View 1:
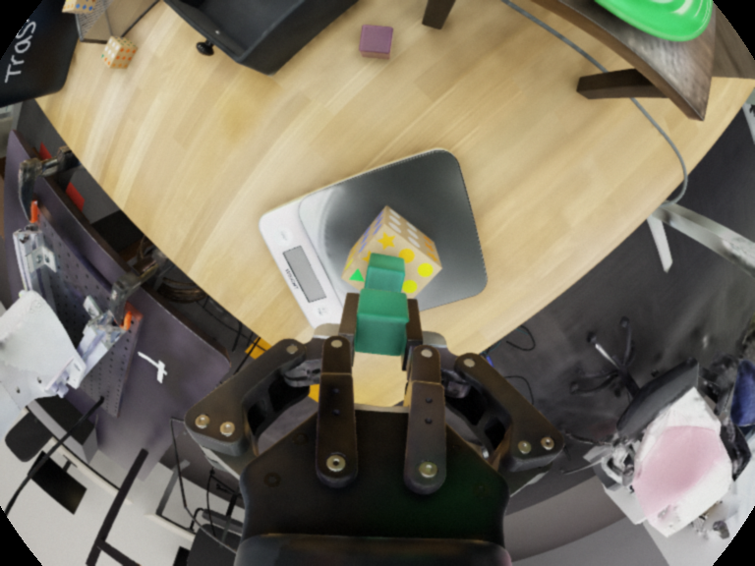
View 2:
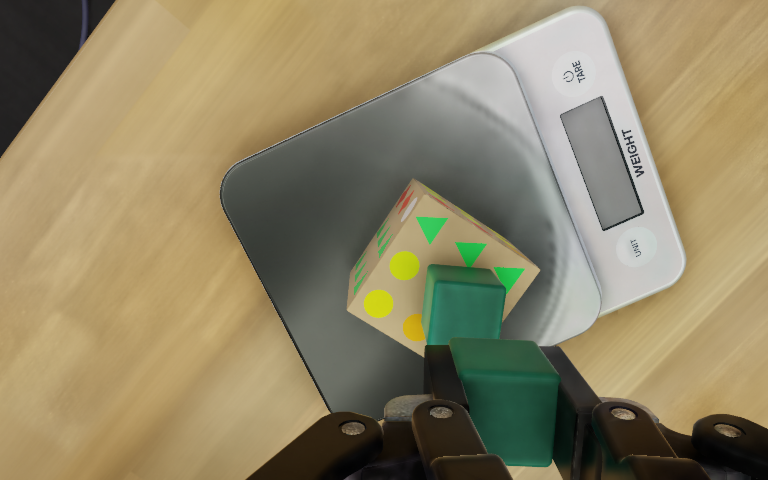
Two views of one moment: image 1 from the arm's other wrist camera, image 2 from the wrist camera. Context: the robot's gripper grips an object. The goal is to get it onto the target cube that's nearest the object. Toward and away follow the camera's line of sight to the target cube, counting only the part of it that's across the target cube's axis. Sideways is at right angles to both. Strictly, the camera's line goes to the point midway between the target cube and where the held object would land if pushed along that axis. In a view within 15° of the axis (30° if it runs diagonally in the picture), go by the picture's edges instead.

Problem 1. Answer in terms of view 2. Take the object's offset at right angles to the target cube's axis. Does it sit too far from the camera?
Yes.
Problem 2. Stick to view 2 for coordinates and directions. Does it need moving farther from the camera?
No.
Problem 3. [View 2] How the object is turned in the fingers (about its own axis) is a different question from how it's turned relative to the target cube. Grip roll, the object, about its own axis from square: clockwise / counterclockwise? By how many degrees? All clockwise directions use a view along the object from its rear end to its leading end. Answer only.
2° clockwise
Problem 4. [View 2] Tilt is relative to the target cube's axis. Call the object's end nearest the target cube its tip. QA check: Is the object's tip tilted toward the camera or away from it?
The tip is tilted 2° away from the camera.
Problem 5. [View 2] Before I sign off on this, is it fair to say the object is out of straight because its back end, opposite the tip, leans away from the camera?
No
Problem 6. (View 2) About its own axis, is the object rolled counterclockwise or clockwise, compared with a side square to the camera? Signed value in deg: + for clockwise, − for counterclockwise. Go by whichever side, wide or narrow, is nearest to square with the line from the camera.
26
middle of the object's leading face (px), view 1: (381, 308)
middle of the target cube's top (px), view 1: (383, 286)
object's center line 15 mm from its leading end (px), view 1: (380, 324)
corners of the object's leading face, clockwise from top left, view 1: (360, 286), (407, 292), (399, 328), (356, 323)
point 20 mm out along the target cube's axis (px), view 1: (382, 302)
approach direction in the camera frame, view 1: [0.05, -0.48, 0.88]
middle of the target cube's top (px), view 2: (467, 319)
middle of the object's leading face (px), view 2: (488, 378)
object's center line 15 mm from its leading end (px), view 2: (499, 402)
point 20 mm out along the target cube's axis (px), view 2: (478, 341)
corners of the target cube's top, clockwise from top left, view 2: (435, 281), (507, 287), (497, 355), (427, 350)
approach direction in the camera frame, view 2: [-0.03, -0.21, 0.98]
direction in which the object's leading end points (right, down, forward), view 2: [0.00, -0.19, 0.98]
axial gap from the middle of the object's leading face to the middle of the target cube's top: 34.8 mm
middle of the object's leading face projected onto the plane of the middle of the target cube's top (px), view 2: (468, 333)
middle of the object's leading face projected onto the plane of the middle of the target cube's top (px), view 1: (383, 279)
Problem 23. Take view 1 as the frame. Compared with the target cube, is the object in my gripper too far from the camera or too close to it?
It's too close to the camera.
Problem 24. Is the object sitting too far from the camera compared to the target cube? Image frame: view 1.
No
